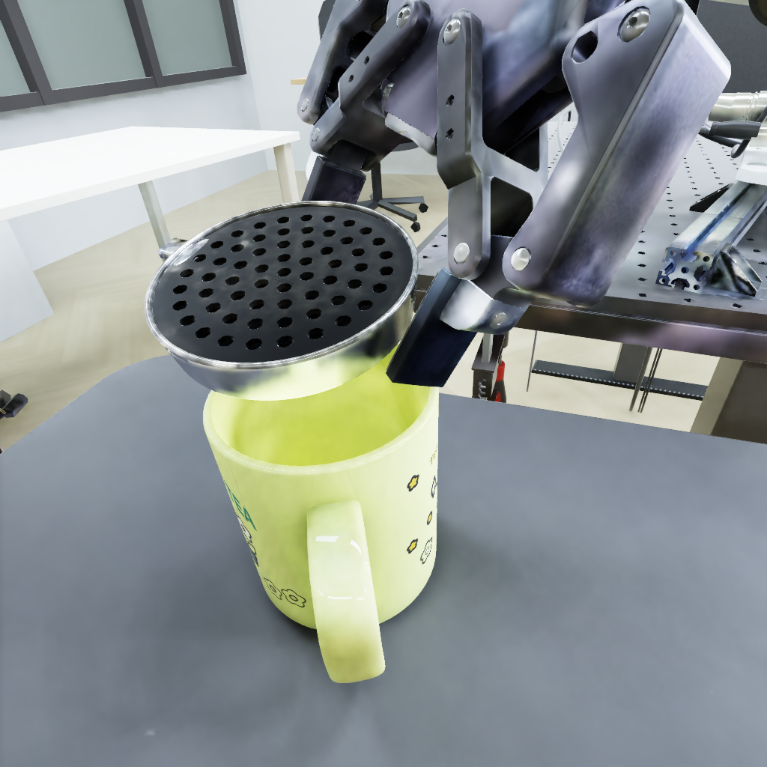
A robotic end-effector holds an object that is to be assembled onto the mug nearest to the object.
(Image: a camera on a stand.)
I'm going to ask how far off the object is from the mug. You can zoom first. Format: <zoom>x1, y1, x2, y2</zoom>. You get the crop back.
<zoom>120, 170, 550, 600</zoom>
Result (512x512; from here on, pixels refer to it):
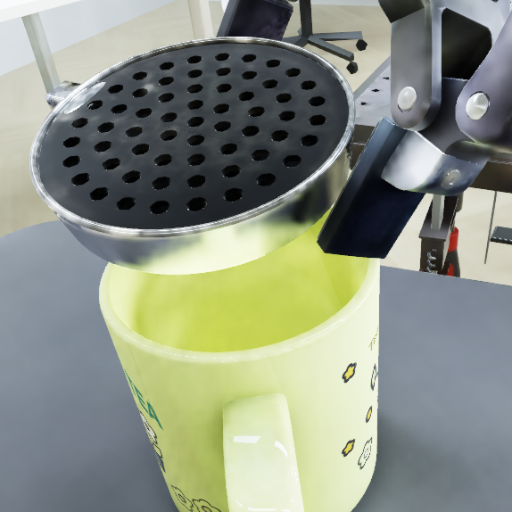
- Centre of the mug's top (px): [240, 258]
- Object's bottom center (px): [209, 167]
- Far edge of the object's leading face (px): [195, 92]
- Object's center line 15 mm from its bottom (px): [197, 125]
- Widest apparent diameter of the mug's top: 284 px
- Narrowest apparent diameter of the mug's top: 165 px
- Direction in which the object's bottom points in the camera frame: [0.09, 0.67, 0.74]
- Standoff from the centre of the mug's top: 25.7 mm
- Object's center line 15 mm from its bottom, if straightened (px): [200, 120]

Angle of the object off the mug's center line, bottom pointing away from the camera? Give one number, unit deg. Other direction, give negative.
11

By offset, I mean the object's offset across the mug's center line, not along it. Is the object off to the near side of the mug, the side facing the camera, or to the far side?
far

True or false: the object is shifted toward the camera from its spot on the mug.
False
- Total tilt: 12°
